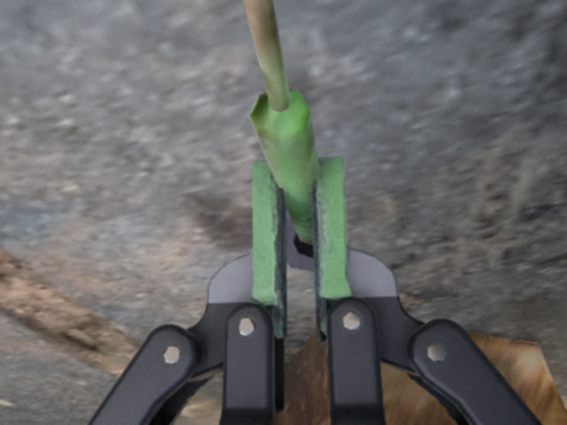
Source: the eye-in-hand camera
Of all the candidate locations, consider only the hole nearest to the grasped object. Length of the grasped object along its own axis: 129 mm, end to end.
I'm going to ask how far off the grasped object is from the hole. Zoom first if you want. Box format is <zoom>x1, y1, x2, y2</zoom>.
<zoom>260, 180, 380, 300</zoom>
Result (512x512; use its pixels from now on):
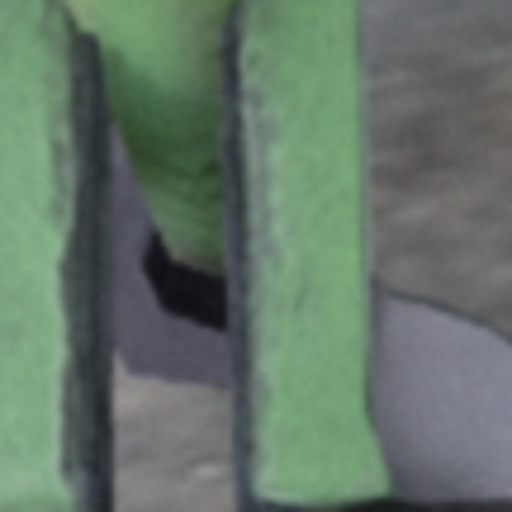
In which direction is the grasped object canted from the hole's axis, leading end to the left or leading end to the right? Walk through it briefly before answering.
Leading end at [222, 213]
30 mm back along its center line: [194, 109]
If it were straight, that would be at [235, 179]
The difference has a component of 39.9 px to the left
At about 13.0 px/mm, that's 39.9 / 13.0 = 3.1 mm
Its back end leans asin(3.1 / 30) = 6° that way, so its leading end points to the right
Answer: right
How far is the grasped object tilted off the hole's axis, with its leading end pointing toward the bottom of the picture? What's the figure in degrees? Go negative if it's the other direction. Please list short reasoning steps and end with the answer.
Leading end at [222, 213]
30 mm back along its center line: [194, 109]
If it were straight, that would be at [235, 179]
The difference has a component of 71.0 px toward the top of the picture
At about 12.89 px/mm, that's 71.0 / 12.89 = 5.5 mm
Its back end leans asin(5.5 / 30) = 11° that way, so its leading end points toward the bottom of the picture
Answer: 11
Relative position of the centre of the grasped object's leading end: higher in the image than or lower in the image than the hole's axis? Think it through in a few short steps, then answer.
Leading end at [222, 213], hole at [218, 250]
Gap along the axis ≈ 2.5 mm
Pushed straight in, it lands at [221, 215]
Its miss has a component of 34.5 px toward the top of the picture
Scale that way ≈ 10.78 px/mm
Offset = 34.5 / 10.78 = 3.2 mm
Answer: higher
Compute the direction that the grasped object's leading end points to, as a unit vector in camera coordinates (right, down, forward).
[0.13, 0.30, 0.94]
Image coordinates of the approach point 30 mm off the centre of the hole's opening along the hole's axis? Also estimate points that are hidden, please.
[229, 223]
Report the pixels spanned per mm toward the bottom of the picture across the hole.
10.8
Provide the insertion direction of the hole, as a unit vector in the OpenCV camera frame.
[0.03, 0.12, 0.99]
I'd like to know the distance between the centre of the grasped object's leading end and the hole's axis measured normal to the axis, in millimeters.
3.2
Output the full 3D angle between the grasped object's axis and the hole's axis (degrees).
12
